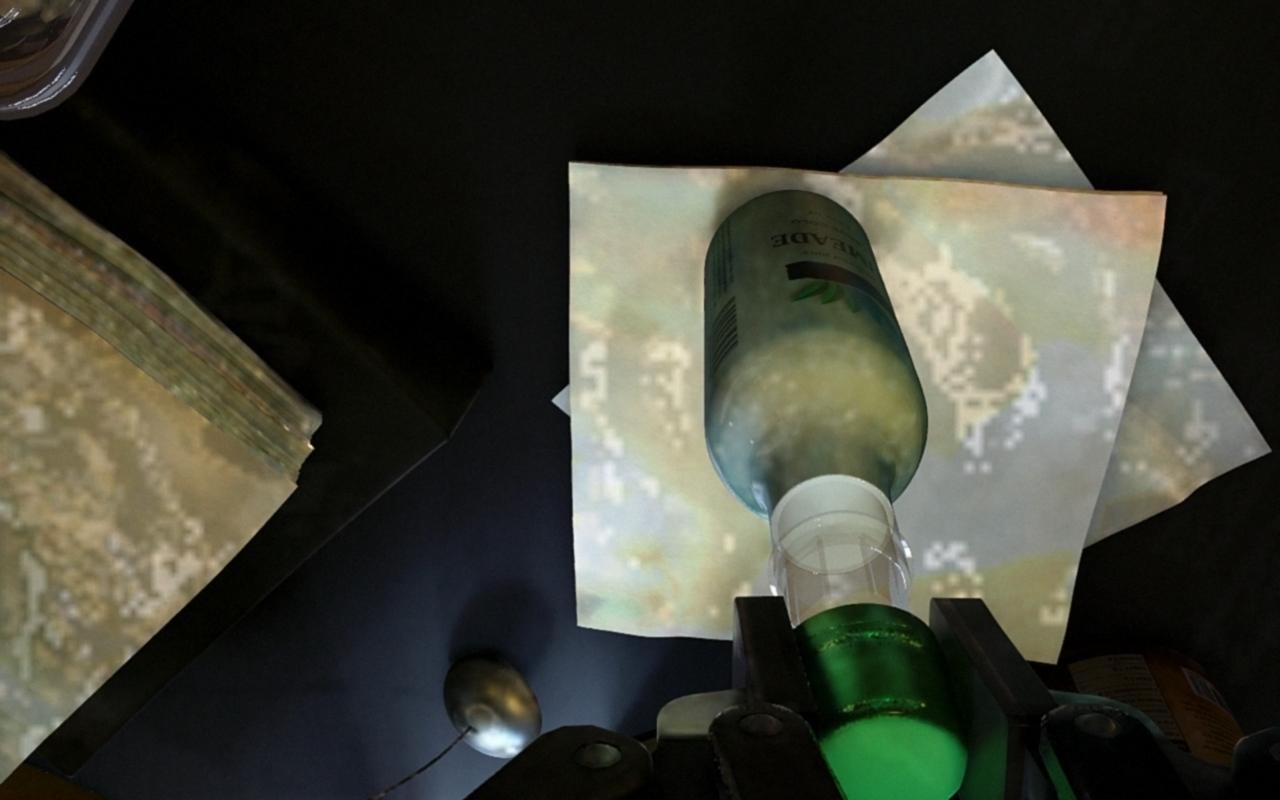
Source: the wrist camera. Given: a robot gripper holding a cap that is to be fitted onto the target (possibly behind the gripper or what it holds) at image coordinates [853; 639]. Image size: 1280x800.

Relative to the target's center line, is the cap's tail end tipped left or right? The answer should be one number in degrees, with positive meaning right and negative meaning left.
3
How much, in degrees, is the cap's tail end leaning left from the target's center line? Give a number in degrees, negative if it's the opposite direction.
-3
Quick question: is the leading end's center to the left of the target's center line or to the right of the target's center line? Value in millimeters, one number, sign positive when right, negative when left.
0
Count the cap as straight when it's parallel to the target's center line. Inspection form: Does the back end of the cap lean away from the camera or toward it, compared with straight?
The back end leans 4° away from the camera.
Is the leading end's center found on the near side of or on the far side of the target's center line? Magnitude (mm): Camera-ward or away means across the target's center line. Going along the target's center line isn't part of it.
8 mm to the near side
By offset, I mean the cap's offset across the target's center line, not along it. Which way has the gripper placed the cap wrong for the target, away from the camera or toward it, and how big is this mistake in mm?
Toward the camera, 8 mm.
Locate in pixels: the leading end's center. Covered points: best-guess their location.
(855, 664)
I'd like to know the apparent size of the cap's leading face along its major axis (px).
170
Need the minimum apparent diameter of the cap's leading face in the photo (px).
118
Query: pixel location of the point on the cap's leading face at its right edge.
(940, 649)
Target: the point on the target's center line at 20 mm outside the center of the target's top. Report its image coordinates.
(869, 732)
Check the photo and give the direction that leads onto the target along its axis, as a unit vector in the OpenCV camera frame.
[0.05, -0.49, 0.87]
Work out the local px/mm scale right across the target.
6.2
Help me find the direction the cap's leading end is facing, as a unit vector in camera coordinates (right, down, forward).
[-0.02, -0.54, 0.84]
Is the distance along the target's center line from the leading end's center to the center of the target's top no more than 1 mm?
no
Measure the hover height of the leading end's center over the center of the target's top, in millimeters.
14
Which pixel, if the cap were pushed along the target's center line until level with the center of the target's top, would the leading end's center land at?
(845, 604)
